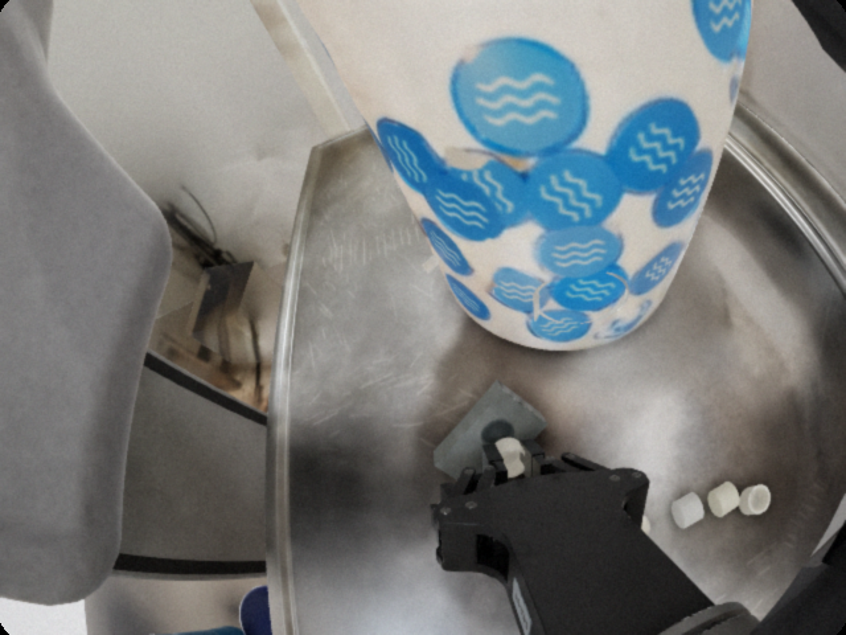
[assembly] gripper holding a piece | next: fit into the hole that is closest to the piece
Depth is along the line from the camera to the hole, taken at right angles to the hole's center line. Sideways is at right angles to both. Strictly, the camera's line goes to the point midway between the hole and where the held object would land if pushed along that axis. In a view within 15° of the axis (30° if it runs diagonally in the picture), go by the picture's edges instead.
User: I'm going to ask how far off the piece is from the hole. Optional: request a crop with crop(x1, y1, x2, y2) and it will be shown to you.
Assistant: crop(440, 380, 580, 520)
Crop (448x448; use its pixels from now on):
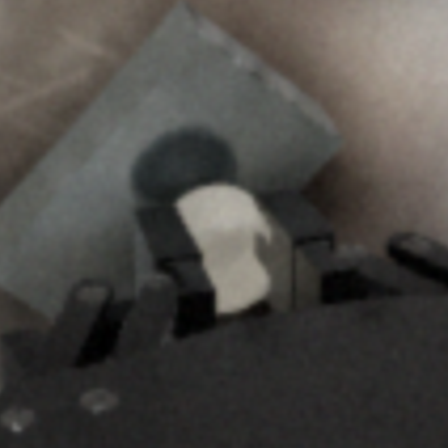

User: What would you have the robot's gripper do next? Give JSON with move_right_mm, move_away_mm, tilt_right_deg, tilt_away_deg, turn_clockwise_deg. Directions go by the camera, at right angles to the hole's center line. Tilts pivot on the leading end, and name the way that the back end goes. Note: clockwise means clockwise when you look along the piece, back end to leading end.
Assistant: {"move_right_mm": -1.0, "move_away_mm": -11.6, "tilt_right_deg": -3, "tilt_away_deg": 0, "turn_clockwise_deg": 0}

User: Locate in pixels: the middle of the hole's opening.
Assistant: (184, 177)

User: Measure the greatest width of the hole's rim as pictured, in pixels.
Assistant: 110 px

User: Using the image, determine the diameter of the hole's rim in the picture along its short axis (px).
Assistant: 94 px

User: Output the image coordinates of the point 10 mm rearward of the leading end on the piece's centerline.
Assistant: (223, 255)

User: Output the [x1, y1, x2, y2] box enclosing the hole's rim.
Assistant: [130, 127, 238, 224]

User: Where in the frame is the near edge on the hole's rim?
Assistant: (167, 131)

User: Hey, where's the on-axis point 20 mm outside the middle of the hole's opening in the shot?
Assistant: (205, 233)

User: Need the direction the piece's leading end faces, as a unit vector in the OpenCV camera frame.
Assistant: [-0.03, -0.13, 0.99]

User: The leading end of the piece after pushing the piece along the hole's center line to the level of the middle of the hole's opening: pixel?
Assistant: (209, 227)

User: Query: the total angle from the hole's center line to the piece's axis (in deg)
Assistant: 3°
